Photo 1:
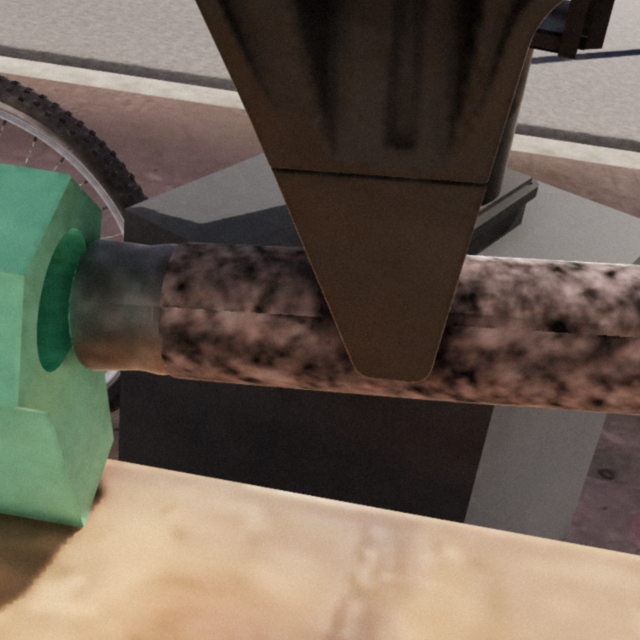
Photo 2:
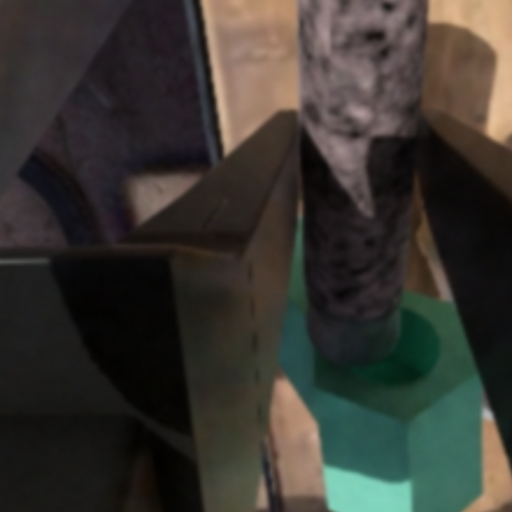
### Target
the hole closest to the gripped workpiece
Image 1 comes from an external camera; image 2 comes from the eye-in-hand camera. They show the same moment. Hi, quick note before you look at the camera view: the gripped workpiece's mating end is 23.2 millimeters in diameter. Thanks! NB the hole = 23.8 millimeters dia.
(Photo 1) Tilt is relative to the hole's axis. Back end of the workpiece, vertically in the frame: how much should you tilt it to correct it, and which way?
5°, down
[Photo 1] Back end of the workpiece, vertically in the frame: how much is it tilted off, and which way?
5°, up
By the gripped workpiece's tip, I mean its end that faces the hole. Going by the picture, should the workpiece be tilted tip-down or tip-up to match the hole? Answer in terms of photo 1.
tip-up
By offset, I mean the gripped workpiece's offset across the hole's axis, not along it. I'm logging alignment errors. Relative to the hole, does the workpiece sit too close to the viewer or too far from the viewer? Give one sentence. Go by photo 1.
It sits too far from the viewer.
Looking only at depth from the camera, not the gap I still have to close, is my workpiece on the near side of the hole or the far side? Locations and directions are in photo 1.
It's on the far side.
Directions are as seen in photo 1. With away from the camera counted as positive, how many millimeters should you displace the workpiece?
-9 mm
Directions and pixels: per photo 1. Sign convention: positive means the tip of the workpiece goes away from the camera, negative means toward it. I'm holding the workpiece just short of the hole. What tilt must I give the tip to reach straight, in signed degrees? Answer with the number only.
-7
